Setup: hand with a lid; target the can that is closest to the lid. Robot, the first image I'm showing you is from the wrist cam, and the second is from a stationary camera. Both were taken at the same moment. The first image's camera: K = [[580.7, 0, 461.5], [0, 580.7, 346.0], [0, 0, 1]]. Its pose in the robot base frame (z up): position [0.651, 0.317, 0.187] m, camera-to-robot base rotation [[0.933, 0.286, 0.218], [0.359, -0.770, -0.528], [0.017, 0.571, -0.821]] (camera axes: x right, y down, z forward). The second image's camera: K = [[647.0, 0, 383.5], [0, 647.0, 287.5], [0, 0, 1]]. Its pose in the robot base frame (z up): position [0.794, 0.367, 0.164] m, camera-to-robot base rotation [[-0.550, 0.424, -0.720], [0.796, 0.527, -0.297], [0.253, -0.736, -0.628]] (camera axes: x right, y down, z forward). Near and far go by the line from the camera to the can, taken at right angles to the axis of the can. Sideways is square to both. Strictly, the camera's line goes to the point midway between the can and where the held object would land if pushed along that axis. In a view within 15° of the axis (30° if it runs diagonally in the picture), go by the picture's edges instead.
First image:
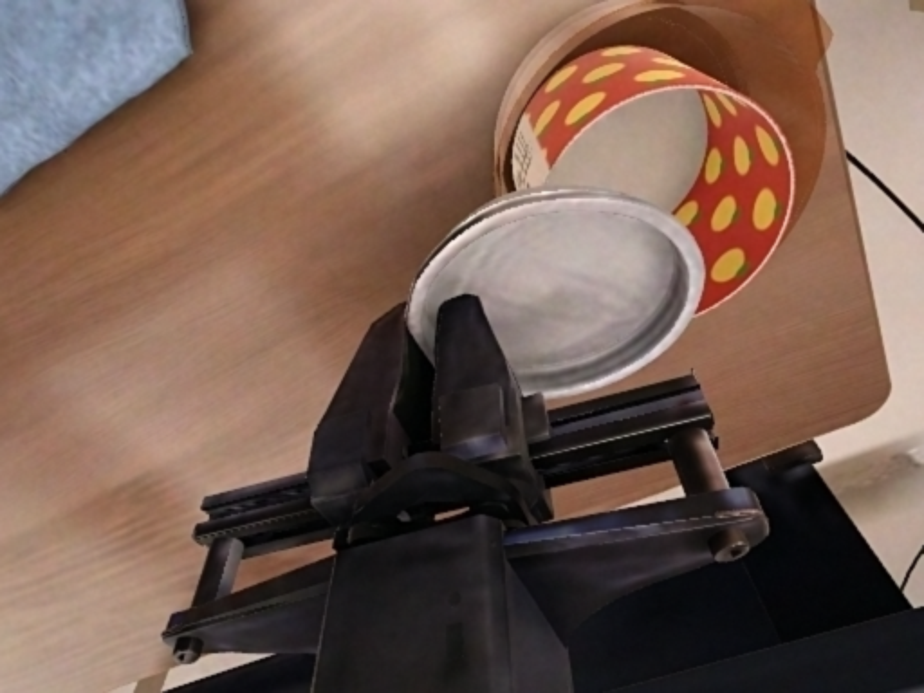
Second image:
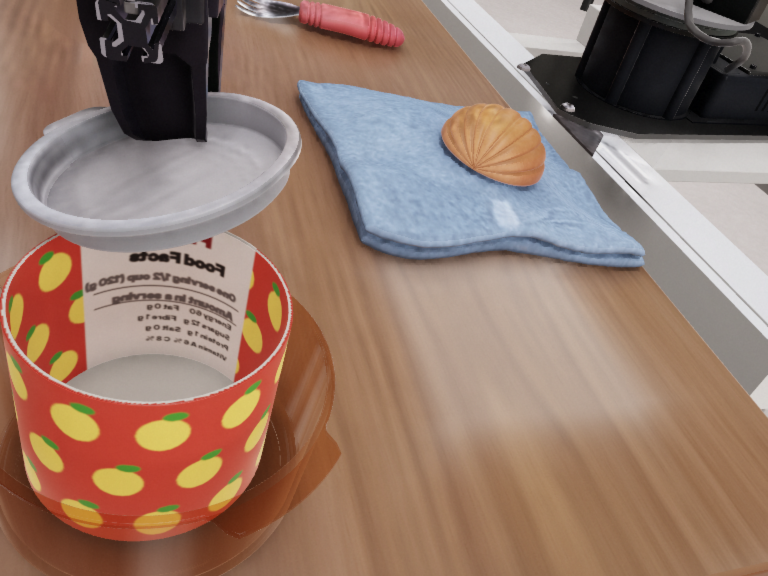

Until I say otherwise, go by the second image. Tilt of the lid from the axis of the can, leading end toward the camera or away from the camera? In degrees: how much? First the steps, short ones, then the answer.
Leading end at [171, 182]
10 mm back along its center line: [161, 145]
If it were straight, that would be at [173, 147]
The difference has a component of 1.5 px away from the camera
At about 2.18 px/mm, that's 1.5 / 2.18 = 0.7 mm
Its tail end leans asin(0.7 / 10) = 4° that way, so its leading end points toward the camera
Answer: toward, 4 degrees
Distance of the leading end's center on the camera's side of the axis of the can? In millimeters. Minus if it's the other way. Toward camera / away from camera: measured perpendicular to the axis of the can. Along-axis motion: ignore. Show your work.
The second image: leading end at [171, 182], can at [157, 296]
The first image: leading end at [546, 287], can at [660, 222]
Let g be the gap along the axis, d the offset away from the second image's camera, and s the offset to the right in the second image
s ≈ 1.9 mm
In the second image it looks 28.5 mm out along the axis: 0.73 g + 0.68 d - 0.01 s = 28.5
In the first image it looks -28.3 mm across the axis (right is positive): -0.96 d + 0.28 s = -28.3
Solving: g = 11.1 mm, d = 30.0 mm
Answer: -30.0
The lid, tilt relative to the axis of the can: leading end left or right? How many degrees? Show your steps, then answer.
Leading end at [171, 182]
10 mm back along its center line: [161, 145]
If it were straight, that would be at [173, 147]
The difference has a component of 12.7 px left
At about 4.43 px/mm, that's 12.7 / 4.43 = 2.9 mm
Its tail end leans asin(2.9 / 10) = 17° that way, so its leading end points right
Answer: right, 17 degrees
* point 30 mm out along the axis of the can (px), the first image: [706, 282]
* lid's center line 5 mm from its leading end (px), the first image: [550, 303]
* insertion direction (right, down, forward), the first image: [-0.02, -0.57, 0.82]
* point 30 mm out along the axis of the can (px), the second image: [162, 185]
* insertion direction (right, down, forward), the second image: [-0.25, 0.74, 0.63]
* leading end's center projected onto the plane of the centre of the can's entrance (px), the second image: [169, 217]
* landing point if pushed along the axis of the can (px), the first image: [540, 266]
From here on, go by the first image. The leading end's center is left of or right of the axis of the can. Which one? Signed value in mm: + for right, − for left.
-29.8
